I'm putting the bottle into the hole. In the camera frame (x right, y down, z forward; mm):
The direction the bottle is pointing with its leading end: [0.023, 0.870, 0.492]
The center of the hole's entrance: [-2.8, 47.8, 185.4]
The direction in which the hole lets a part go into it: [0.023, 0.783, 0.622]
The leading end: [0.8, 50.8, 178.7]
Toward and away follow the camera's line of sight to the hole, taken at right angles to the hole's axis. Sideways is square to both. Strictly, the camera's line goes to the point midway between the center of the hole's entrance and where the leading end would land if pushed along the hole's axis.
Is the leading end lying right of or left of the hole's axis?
Right
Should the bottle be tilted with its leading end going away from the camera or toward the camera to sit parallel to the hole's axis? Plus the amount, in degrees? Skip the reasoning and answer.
9 degrees away
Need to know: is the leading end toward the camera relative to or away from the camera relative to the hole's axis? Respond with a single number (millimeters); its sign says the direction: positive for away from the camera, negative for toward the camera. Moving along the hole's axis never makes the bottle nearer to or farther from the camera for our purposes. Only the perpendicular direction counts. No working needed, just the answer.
-7.3
